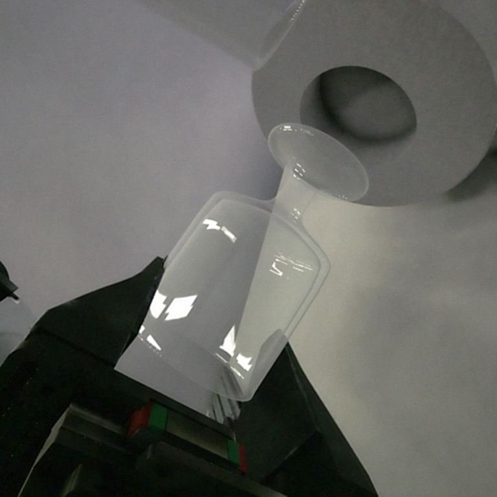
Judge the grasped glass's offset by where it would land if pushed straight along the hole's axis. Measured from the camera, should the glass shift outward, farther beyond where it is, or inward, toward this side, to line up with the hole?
Inward
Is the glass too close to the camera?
No.
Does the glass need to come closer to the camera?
Yes.
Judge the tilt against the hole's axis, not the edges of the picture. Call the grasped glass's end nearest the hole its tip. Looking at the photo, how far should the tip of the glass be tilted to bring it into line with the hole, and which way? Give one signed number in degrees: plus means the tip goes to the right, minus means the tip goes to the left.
-2°
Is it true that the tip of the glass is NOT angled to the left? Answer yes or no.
yes
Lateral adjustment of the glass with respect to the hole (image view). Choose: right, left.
Right
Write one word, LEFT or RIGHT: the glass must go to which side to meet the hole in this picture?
RIGHT
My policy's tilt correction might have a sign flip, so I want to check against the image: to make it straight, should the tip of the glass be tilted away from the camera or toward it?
The tip should be tilted away from the camera.
